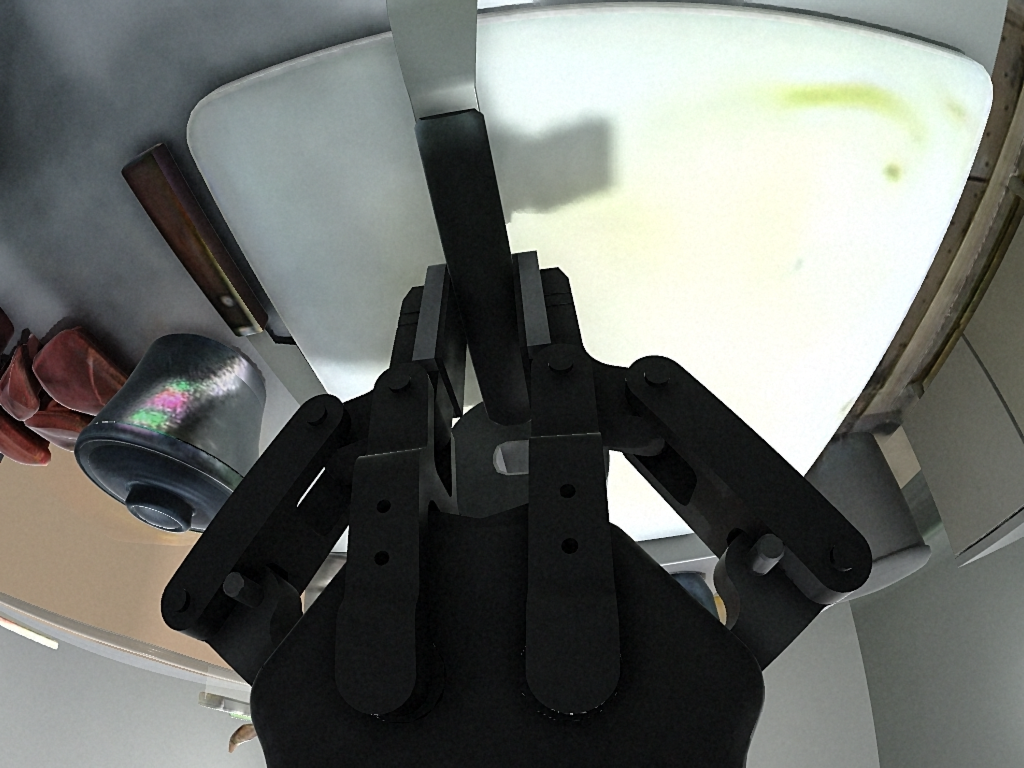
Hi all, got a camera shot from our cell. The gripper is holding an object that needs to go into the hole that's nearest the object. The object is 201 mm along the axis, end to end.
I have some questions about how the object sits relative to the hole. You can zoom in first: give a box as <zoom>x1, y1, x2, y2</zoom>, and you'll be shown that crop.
<zoom>370, 250, 680, 560</zoom>
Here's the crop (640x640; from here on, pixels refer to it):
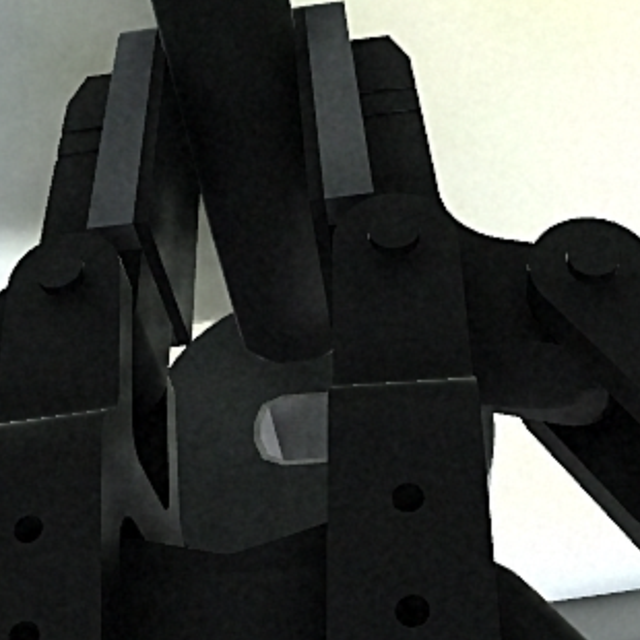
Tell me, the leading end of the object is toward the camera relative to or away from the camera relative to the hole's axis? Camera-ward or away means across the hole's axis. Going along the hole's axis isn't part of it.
away
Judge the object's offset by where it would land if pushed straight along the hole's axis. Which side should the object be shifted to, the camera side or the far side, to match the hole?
The camera side, 8.3 mm.
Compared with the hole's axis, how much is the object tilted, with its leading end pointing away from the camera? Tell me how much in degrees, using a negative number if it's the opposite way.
-4
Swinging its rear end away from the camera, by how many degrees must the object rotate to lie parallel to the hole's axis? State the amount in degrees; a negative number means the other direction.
-4
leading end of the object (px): [297, 345]
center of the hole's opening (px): [315, 427]
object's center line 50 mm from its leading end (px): [243, 105]
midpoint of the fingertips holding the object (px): [243, 102]
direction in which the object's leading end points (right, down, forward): [0.14, 0.67, 0.73]
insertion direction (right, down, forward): [0.12, 0.62, 0.78]
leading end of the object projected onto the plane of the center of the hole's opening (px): [305, 387]
